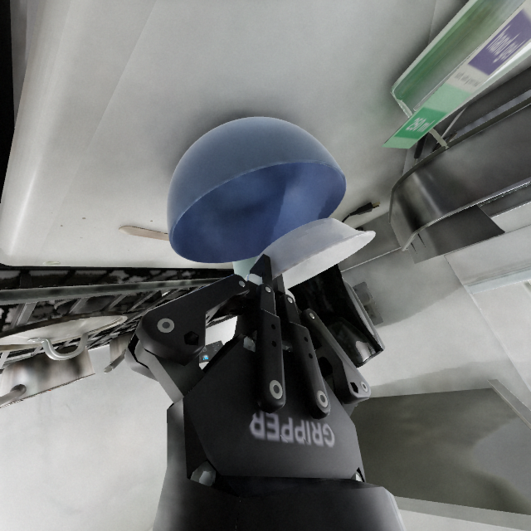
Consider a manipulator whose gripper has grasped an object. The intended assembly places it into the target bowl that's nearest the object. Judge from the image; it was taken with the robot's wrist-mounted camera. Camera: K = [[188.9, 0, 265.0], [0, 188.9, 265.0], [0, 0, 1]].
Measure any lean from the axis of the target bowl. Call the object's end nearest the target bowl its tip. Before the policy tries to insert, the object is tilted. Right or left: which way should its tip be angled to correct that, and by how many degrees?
Right, 5.7 degrees
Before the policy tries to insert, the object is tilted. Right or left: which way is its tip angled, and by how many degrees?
Left, 5.7 degrees
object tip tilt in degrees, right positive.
-5.7
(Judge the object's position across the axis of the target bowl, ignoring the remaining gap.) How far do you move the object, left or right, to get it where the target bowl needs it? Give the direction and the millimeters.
24.8 mm left
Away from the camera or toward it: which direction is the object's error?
Away from the camera.
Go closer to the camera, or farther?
Closer.
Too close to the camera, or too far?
Too far.
